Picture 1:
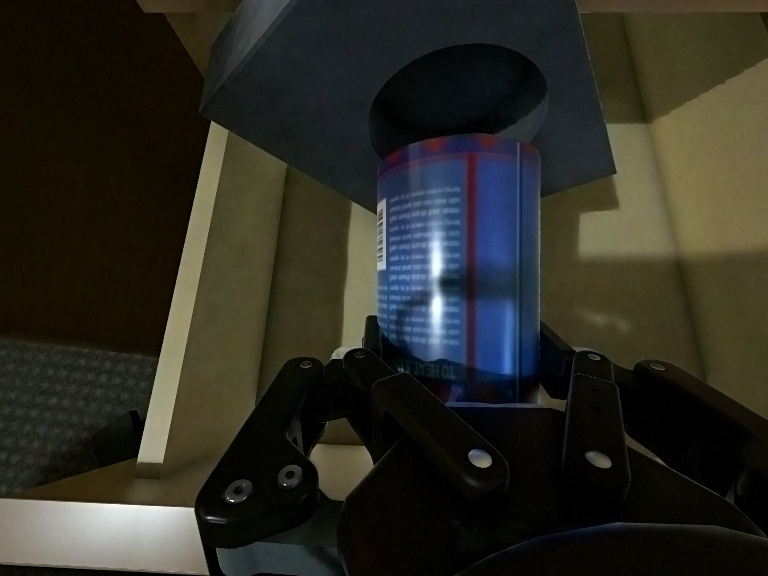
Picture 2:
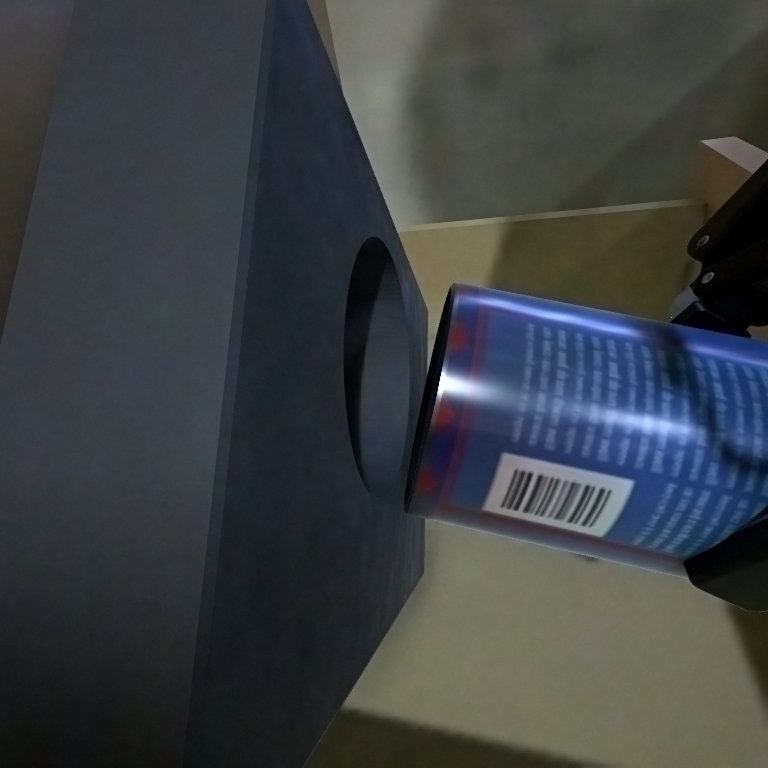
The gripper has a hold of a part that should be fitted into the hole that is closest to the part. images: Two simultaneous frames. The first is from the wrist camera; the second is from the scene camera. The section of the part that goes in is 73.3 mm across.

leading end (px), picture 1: (454, 168)
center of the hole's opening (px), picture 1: (453, 129)
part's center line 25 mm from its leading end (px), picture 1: (454, 221)
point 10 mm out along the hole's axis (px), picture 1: (454, 148)
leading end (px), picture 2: (426, 396)
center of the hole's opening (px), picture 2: (386, 369)
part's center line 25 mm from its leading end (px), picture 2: (503, 413)
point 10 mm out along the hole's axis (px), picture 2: (418, 368)
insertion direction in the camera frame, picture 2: [-0.97, 0.01, 0.24]
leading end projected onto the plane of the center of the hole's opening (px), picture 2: (394, 396)
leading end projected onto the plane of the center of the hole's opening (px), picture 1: (453, 149)
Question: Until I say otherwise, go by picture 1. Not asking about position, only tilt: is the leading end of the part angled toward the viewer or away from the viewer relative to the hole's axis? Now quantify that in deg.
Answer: toward, 16°
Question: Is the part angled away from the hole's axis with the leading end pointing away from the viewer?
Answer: no
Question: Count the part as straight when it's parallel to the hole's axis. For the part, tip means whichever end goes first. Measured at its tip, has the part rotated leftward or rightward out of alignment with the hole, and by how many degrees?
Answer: Rightward, 4°
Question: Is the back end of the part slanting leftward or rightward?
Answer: It slants leftward.
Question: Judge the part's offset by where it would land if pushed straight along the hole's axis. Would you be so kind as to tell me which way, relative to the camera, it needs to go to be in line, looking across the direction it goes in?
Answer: Toward the camera
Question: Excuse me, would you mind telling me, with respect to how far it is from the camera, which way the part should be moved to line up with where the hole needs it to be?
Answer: Nearer the camera
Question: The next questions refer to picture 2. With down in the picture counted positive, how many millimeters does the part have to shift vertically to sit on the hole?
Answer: -9 mm
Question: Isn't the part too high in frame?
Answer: No
